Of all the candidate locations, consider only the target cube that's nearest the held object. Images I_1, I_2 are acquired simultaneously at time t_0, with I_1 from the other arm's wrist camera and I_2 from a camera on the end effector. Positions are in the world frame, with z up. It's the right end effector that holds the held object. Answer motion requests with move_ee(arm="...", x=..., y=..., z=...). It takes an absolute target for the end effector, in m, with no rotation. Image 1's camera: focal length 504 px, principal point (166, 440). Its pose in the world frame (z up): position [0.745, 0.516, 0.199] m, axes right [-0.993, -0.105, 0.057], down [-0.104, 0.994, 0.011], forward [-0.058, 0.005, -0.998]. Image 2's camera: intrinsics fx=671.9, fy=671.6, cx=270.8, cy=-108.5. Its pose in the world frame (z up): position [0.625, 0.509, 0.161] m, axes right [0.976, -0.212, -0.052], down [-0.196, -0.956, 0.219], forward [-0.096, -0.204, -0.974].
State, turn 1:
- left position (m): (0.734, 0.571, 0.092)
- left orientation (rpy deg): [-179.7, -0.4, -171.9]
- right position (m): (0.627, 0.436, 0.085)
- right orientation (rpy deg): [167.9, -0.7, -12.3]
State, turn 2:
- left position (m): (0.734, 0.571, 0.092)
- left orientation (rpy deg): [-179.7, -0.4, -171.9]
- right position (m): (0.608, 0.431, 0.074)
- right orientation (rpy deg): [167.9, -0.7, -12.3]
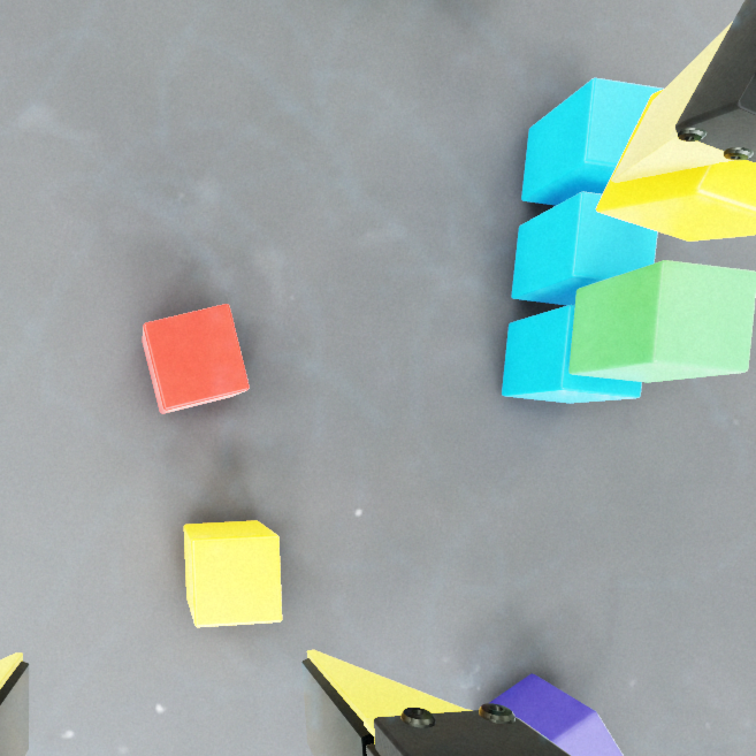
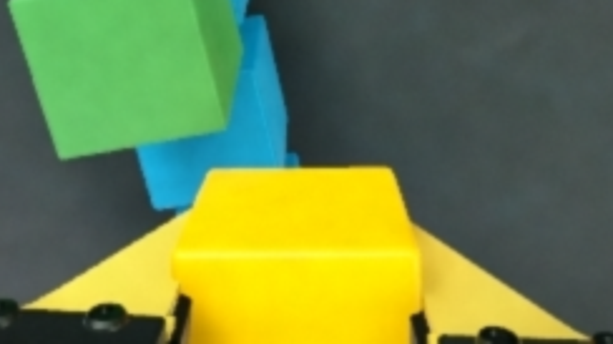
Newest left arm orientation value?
[-179.7, -0.4, -171.9]
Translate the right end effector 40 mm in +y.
move_ee(arm="right", x=0.608, y=0.471, z=0.074)
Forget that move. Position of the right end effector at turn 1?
(0.627, 0.436, 0.085)
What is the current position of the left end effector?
(0.734, 0.571, 0.092)
